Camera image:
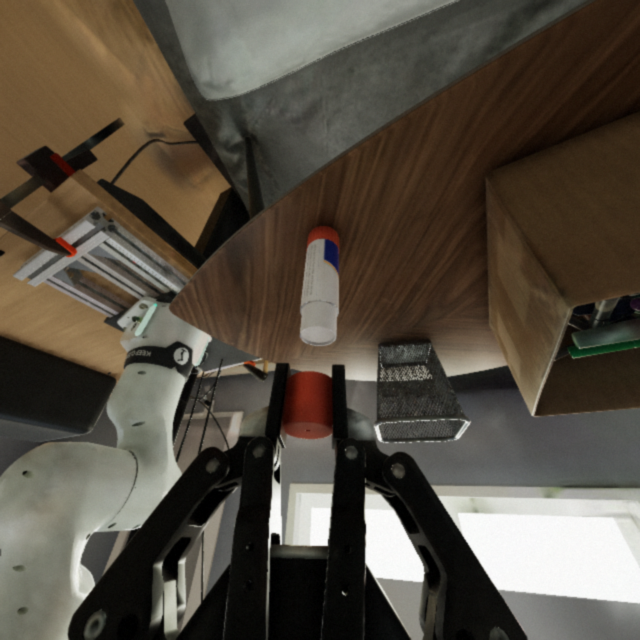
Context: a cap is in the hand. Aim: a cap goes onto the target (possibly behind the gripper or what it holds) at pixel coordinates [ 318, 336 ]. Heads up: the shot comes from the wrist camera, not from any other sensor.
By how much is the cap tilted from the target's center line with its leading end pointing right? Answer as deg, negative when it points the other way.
0
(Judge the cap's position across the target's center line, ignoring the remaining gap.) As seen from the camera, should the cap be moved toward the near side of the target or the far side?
near
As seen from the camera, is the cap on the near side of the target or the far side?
far
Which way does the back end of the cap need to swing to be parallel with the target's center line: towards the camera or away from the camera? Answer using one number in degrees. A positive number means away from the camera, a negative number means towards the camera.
7
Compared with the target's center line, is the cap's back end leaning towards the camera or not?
Yes
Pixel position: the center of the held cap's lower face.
(311, 383)
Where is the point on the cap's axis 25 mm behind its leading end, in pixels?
(307, 428)
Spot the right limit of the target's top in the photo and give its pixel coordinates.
(336, 337)
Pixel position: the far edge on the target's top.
(317, 346)
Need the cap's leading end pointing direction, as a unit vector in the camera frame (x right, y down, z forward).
[0.04, -0.73, 0.68]
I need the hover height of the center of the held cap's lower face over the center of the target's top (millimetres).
29.9 mm
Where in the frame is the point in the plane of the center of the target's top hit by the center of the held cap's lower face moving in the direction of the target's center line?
(314, 338)
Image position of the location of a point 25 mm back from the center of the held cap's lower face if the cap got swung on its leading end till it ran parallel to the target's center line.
(308, 430)
